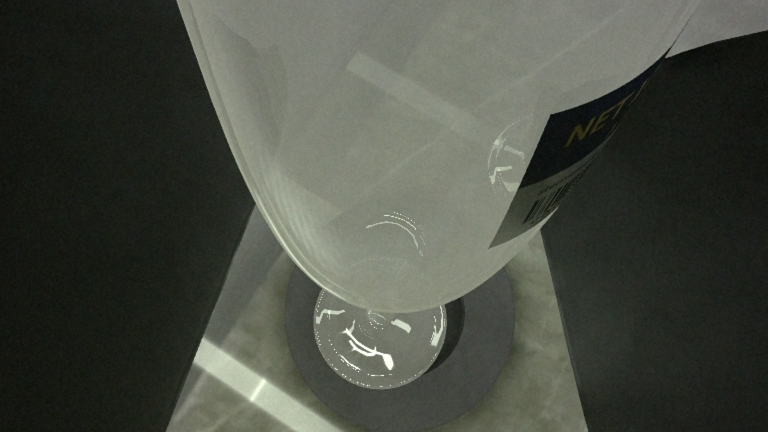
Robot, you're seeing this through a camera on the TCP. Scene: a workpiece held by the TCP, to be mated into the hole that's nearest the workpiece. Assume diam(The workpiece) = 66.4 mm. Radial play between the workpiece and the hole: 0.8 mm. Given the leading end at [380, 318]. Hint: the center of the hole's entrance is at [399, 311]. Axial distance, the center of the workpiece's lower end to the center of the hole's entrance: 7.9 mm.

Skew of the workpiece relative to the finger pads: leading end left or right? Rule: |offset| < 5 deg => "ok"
ok
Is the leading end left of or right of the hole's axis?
Left
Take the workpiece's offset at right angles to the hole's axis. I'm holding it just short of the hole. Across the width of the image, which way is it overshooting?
To the left.
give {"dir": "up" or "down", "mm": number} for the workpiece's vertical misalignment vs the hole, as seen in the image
{"dir": "down", "mm": 3.5}
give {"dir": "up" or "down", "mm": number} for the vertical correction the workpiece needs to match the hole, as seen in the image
{"dir": "up", "mm": 3.5}
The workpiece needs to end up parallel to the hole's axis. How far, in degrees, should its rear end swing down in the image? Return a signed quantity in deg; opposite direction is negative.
14
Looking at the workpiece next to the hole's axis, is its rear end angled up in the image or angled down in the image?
Up
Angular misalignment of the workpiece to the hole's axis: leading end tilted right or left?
Left
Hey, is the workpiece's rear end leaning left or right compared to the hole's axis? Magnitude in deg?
3 deg right
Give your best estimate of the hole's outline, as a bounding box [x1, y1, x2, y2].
[334, 246, 464, 379]
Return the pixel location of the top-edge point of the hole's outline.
[399, 246]
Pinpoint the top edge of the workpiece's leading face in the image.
[379, 255]
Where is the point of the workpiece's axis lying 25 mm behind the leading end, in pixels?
[381, 308]
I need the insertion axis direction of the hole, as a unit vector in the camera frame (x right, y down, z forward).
[0.01, 0.16, 0.99]
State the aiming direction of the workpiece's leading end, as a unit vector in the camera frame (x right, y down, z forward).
[-0.03, 0.39, 0.92]
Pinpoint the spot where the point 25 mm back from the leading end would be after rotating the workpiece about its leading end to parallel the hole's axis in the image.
[379, 322]
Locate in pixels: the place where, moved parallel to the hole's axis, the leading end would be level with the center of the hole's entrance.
[380, 318]
